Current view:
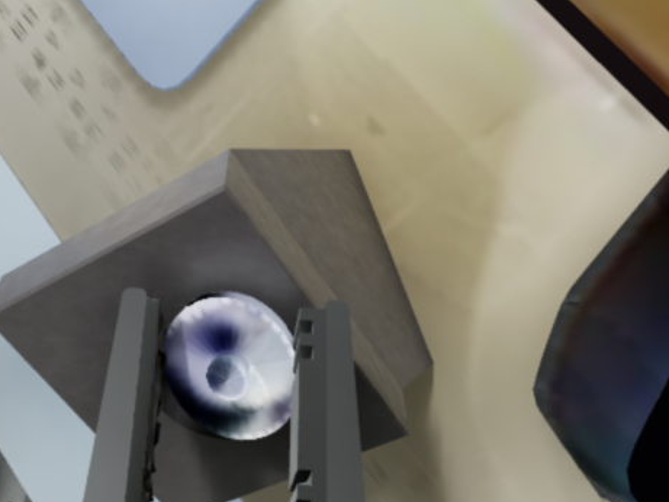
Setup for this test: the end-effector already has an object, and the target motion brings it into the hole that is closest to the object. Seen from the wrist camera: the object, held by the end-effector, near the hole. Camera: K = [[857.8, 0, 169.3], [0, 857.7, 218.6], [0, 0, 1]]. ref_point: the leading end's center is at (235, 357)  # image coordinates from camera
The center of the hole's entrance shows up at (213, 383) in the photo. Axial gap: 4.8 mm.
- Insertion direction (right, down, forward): [0.12, -0.52, 0.84]
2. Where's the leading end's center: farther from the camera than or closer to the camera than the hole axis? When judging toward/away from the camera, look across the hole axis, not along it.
Closer
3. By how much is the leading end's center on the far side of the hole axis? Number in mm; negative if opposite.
-11
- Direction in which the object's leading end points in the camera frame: [0.10, -0.12, 0.99]
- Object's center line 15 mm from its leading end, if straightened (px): (229, 420)
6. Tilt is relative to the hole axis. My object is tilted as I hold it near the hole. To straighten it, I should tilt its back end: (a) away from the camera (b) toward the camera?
a
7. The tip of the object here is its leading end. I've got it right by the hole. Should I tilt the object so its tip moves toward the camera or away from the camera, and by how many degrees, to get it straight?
Tip toward the camera, 24°
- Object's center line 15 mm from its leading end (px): (232, 385)
